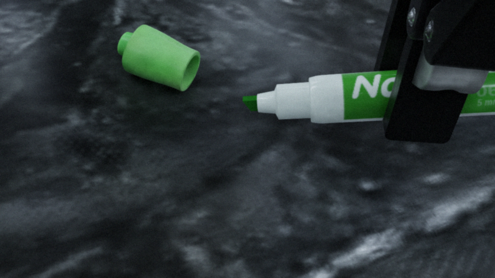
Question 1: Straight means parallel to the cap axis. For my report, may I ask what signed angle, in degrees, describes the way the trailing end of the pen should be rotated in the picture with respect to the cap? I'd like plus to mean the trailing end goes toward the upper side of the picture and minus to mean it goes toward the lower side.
-27°
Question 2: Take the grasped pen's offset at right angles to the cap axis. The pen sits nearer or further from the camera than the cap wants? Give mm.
Nearer, 5 mm.
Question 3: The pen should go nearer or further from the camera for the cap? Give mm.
Further, 5 mm.
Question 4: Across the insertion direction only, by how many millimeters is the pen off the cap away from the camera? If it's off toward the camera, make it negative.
-5 mm
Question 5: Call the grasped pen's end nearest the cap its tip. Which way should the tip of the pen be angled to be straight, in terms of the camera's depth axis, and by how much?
Away from the camera, 5°
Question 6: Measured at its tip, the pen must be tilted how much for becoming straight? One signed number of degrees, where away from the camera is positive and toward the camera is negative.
+5°
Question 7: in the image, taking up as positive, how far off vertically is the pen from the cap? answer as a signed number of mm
-2 mm
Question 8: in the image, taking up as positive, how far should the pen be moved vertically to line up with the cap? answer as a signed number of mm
+2 mm
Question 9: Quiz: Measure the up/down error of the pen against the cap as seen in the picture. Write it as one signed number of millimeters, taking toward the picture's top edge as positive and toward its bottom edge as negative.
-2 mm
